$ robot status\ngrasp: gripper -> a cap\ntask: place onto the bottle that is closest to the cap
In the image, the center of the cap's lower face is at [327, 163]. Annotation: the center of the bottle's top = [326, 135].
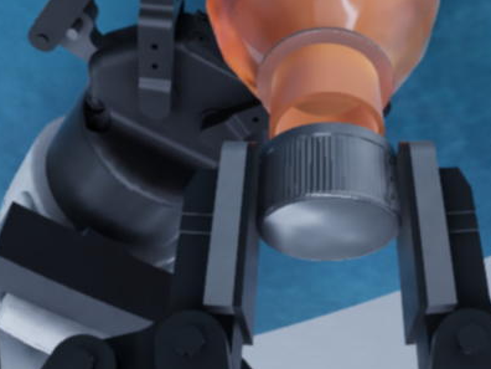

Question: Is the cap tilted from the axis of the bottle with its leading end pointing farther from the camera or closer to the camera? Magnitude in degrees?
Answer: Closer, 9 deg
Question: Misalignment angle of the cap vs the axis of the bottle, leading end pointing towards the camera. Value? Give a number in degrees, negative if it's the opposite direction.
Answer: 9
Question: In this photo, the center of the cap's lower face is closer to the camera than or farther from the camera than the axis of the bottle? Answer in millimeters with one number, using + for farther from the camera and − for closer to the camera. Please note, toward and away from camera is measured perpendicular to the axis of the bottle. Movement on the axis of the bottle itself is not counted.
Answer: 5.4
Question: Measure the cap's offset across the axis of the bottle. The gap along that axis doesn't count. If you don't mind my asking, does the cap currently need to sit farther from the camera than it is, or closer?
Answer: closer
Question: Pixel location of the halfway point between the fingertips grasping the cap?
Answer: [328, 190]
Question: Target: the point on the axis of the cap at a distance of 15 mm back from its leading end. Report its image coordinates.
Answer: [328, 223]
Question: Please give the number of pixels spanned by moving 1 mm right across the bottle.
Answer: 4.7
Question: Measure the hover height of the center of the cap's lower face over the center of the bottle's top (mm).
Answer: 3.1 mm
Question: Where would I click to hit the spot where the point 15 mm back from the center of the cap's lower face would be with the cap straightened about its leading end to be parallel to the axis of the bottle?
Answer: [329, 216]
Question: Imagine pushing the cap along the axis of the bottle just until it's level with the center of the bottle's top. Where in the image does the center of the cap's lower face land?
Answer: [327, 152]
